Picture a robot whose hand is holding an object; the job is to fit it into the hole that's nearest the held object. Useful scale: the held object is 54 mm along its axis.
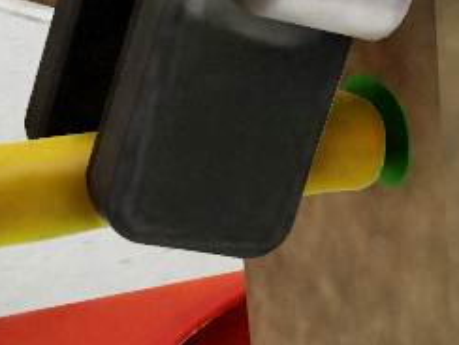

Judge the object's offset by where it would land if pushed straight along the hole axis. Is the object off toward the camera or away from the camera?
toward the camera

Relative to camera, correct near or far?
Far

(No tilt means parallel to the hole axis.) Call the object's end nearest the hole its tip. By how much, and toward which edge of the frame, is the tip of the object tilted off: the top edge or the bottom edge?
3° toward the bottom edge

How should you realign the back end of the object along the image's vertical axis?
Tilt it down

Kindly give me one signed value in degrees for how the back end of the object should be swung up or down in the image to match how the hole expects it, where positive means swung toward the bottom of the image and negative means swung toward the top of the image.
+3°
